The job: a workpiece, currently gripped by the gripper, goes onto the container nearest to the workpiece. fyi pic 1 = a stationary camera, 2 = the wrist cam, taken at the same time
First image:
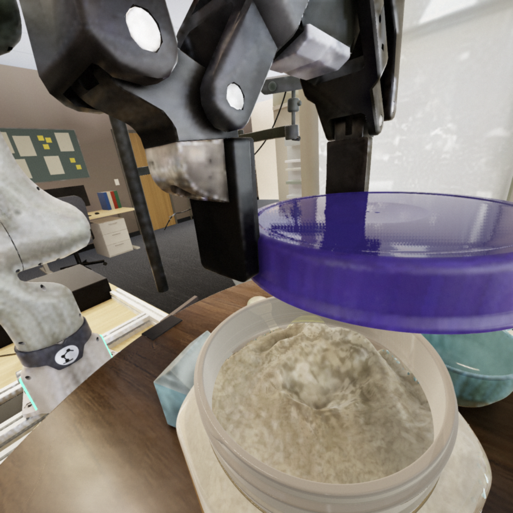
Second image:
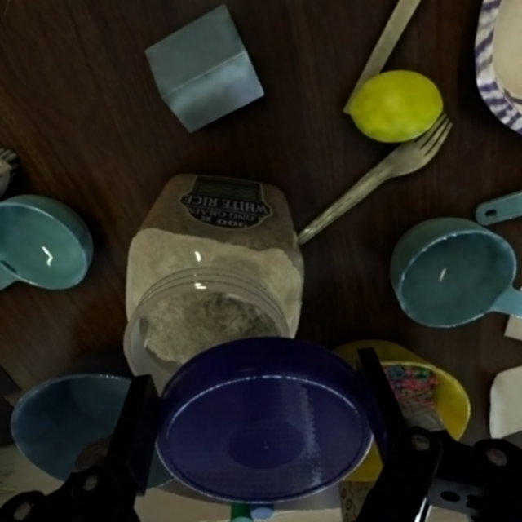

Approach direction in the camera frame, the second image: [-0.04, -0.49, 0.87]
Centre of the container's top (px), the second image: (208, 356)
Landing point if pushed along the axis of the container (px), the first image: (363, 320)
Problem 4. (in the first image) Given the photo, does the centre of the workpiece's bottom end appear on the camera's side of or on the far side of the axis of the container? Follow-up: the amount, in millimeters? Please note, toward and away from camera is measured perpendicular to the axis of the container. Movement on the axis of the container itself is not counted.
20.9 mm to the far side
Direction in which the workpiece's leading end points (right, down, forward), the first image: [0.08, 0.92, 0.37]
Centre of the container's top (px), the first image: (311, 348)
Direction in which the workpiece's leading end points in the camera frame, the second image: [-0.04, -0.50, 0.86]
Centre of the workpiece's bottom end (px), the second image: (263, 414)
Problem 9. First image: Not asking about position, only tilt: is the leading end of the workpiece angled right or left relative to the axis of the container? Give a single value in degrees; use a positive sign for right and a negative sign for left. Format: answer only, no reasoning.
-1
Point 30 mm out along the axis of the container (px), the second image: (202, 403)
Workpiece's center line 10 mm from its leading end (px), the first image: (371, 224)
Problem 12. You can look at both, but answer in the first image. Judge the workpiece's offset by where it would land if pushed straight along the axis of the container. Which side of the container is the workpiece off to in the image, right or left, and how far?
Right, 19.2 mm
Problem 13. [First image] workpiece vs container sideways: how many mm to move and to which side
19.2 mm, left
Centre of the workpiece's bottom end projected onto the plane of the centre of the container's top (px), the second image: (261, 363)
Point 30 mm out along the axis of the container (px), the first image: (310, 276)
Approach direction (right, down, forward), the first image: [0.09, 0.93, 0.36]
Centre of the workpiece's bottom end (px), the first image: (368, 250)
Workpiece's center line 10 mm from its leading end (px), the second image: (265, 434)
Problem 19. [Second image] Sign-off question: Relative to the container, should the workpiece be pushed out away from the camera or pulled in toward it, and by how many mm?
In toward the camera, 4.7 mm
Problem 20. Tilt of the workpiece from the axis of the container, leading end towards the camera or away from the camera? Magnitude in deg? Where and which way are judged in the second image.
1 degree towards
